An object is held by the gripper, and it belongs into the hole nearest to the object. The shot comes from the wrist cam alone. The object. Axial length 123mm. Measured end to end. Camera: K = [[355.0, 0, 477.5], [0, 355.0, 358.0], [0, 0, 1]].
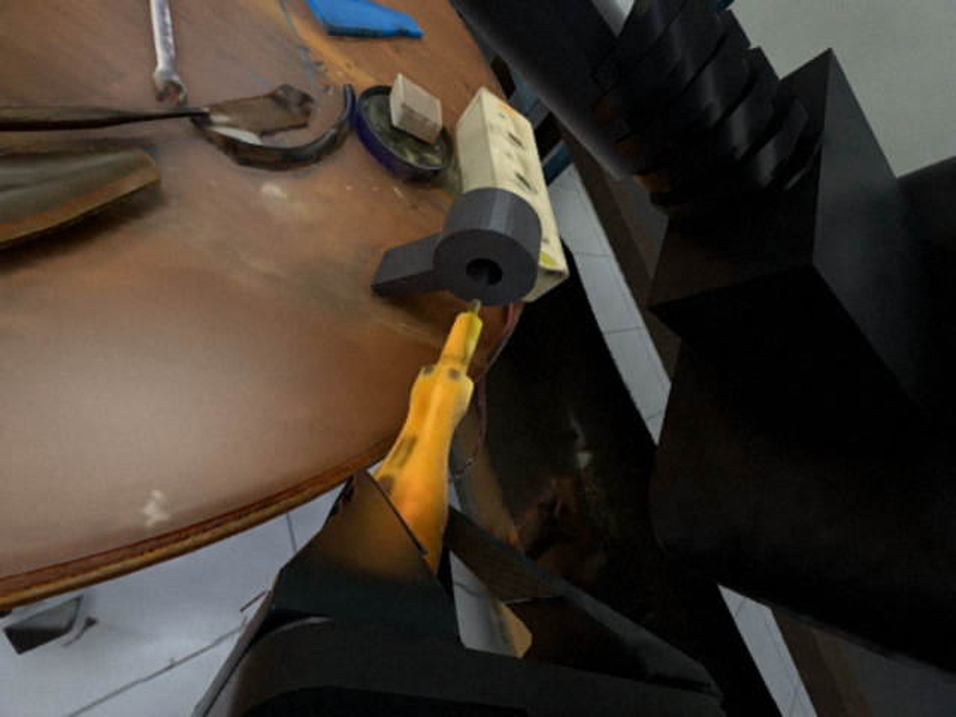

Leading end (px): [476, 302]
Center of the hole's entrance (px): [484, 272]
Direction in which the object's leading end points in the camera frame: [0.27, -0.82, 0.51]
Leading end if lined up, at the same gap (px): [477, 302]
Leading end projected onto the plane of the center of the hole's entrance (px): [483, 272]
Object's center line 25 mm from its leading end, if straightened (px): [466, 349]
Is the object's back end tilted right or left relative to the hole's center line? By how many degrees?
Left, 6°
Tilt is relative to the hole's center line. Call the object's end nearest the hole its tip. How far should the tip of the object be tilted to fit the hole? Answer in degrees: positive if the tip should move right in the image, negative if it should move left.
-6°
